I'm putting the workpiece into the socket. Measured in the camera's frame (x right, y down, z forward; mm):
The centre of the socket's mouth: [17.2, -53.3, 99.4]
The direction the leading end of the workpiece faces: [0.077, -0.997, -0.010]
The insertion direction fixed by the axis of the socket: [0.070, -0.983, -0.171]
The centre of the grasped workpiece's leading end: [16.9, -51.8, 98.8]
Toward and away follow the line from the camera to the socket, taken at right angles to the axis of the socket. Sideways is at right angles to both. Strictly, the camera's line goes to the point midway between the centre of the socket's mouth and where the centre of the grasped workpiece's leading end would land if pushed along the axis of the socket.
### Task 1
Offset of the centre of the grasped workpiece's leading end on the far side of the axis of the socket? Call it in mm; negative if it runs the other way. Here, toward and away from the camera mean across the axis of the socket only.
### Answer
-0.8

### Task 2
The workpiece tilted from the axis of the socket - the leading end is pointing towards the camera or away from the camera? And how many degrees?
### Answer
9° away

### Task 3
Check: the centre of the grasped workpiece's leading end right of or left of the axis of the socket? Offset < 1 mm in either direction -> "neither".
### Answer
neither

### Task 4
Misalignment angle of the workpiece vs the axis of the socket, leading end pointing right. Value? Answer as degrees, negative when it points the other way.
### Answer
-1
